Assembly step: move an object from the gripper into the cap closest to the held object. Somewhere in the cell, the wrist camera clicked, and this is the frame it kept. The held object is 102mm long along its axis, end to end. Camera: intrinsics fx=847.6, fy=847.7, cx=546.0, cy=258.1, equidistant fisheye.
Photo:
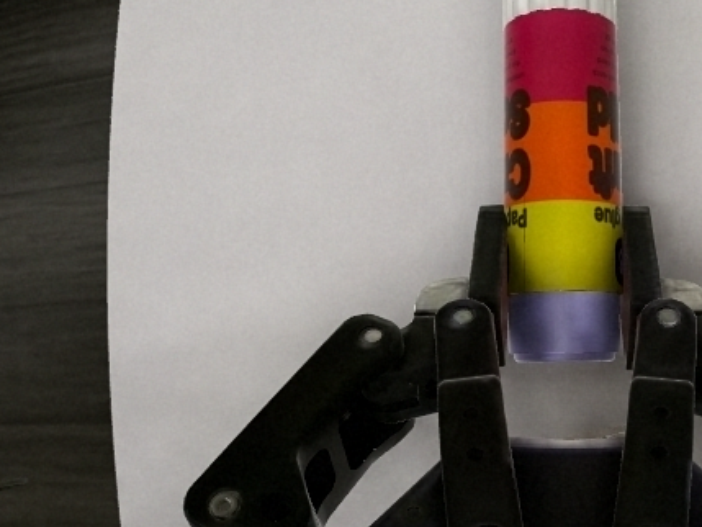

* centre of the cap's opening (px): [594, 434]
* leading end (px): [564, 361]
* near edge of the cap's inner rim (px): [596, 438]
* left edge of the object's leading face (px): [514, 362]
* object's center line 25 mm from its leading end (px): [563, 258]
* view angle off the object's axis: 90°
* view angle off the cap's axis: 86°
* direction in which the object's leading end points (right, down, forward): [0.01, 0.99, -0.12]
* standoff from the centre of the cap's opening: 20 mm
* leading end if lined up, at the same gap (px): [579, 359]

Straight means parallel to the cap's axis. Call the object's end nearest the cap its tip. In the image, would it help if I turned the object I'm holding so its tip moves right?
Yes

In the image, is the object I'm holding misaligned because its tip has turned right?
No

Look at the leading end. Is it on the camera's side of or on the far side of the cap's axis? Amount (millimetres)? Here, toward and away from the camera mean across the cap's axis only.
Unclear from this view: somewhere between 31 mm to the camera's side and 7 mm to the camera's side. A closer look or another angle would help.

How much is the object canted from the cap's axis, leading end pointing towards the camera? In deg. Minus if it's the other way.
-1
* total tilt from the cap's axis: 11°
